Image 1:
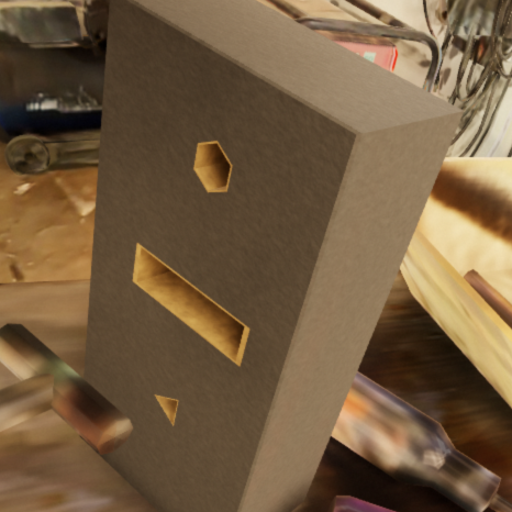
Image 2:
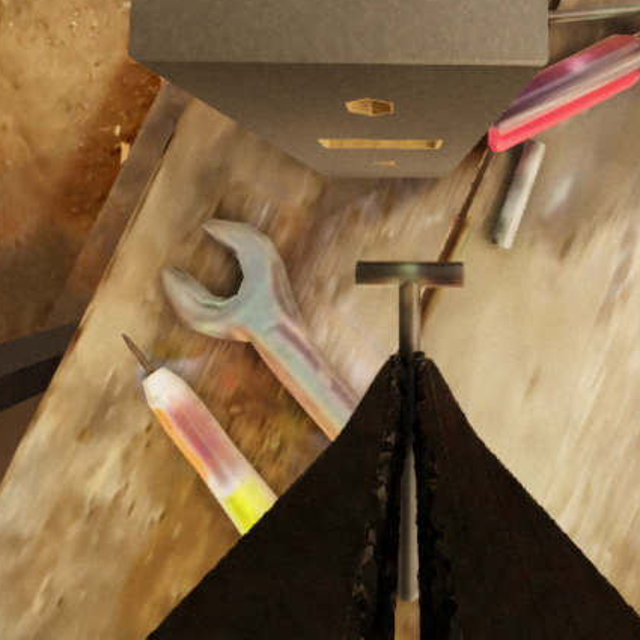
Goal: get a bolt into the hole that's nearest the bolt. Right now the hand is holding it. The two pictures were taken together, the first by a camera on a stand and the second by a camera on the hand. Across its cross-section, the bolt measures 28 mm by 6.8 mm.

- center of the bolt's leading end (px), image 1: (77, 378)
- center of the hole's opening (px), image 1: (187, 303)
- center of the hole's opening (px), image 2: (381, 144)
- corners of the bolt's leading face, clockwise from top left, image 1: (26, 321), (135, 415), (131, 439), (25, 345)
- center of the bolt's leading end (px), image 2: (410, 261)
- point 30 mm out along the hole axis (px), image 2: (380, 253)
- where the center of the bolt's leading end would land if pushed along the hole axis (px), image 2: (410, 142)
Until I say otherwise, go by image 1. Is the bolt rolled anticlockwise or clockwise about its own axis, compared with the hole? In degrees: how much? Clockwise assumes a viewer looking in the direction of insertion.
anticlockwise, 1 degree
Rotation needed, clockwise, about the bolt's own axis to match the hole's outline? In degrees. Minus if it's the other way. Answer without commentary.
1
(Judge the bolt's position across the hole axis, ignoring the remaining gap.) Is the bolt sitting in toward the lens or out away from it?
in
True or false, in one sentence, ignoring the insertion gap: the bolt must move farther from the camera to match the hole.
True, it must move farther from the camera.
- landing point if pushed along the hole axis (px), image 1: (216, 315)
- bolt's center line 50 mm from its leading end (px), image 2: (409, 460)
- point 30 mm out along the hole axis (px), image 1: (57, 357)
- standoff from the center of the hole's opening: 32 mm
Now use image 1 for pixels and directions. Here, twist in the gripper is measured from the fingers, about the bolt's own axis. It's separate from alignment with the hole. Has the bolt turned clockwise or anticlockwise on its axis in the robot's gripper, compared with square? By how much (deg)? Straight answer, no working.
0 degrees
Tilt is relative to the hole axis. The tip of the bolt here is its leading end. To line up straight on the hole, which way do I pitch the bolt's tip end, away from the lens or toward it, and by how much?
Toward the lens, 2°
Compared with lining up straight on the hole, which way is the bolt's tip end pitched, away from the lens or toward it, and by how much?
Away from the lens, 2°
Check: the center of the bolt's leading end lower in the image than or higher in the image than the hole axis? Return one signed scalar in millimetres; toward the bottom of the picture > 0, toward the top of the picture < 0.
5
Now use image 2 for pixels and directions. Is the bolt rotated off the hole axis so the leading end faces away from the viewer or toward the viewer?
away
